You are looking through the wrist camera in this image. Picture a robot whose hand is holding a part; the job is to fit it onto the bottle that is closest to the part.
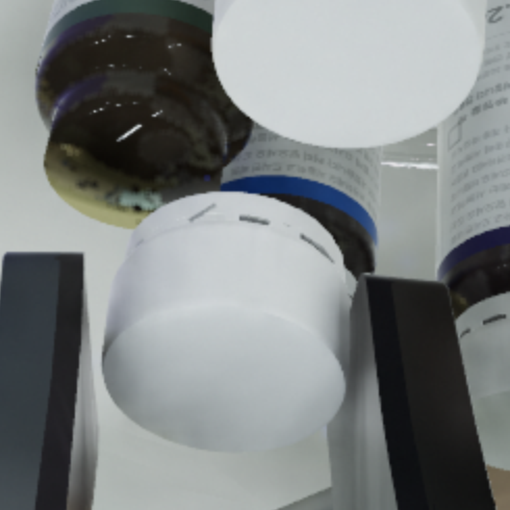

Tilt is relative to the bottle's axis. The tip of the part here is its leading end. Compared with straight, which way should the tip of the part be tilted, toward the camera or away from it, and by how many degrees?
Toward the camera, 8°
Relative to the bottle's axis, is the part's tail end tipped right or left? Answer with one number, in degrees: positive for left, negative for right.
-1
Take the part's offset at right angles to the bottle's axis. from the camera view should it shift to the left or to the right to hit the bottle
to the left
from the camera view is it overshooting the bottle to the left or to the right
to the right
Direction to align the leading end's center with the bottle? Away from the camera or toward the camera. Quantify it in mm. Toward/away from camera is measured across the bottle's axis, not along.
Away, 4.3 mm
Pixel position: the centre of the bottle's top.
(131, 176)
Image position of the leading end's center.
(233, 270)
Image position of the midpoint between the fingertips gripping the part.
(222, 340)
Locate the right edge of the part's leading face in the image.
(343, 286)
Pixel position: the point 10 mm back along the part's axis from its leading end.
(225, 354)
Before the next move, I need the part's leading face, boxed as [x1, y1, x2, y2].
[124, 190, 345, 341]
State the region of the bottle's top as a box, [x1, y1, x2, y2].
[43, 115, 220, 230]
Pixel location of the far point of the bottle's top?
(126, 229)
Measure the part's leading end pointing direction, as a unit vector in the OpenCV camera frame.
[0.11, -0.74, 0.66]
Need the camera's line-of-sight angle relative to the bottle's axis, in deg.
52°
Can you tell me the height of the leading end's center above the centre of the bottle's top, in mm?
12.5 mm
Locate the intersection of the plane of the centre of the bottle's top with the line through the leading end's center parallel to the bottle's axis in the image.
(246, 167)
